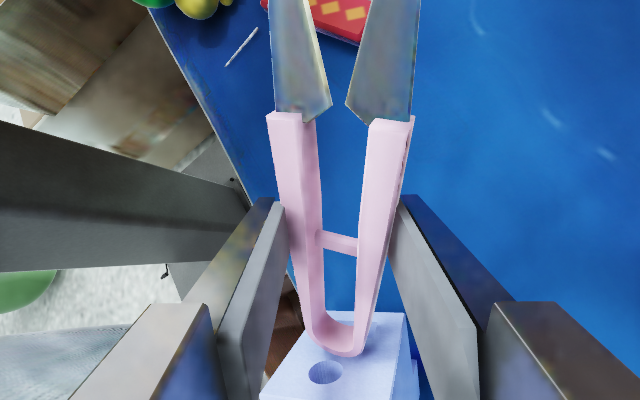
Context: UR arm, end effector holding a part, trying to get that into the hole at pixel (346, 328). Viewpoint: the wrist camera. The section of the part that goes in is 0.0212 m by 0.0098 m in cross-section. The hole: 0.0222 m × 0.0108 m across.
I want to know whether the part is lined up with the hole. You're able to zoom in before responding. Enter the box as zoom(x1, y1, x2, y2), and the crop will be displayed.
zoom(190, 110, 480, 400)
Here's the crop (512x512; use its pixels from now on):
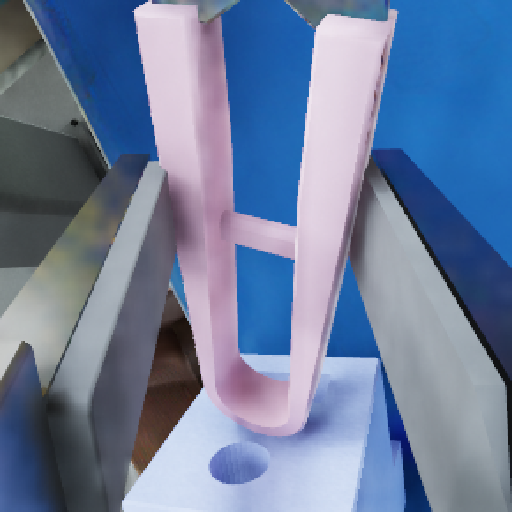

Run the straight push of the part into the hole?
Not yet. Swing the part's rear end 6° to the left and 28° further from the camera, pivoting on its leading end. Twist it 5° anticlockwise, as seen from its rear end. Shift the part 3.7 mm to the right and 14.2 mm further from the camera. Then push it straight in.

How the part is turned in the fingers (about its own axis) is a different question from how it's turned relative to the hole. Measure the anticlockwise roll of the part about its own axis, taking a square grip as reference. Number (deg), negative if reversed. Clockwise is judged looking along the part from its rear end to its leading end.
-22

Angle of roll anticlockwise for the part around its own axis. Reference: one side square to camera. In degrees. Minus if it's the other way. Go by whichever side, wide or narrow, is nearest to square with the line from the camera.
-20

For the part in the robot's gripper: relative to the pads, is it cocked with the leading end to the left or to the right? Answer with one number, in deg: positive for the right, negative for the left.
0
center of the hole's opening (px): (276, 385)
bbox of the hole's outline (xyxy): [220, 370, 331, 402]
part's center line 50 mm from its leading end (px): (262, 200)
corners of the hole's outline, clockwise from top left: (236, 370), (331, 374), (322, 402), (220, 396)
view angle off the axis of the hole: 61°
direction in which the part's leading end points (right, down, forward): [0.03, 0.83, 0.56]
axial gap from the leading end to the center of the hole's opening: 3.7 mm
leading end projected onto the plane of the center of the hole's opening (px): (264, 427)
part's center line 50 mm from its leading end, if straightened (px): (222, 148)
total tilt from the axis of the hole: 28°
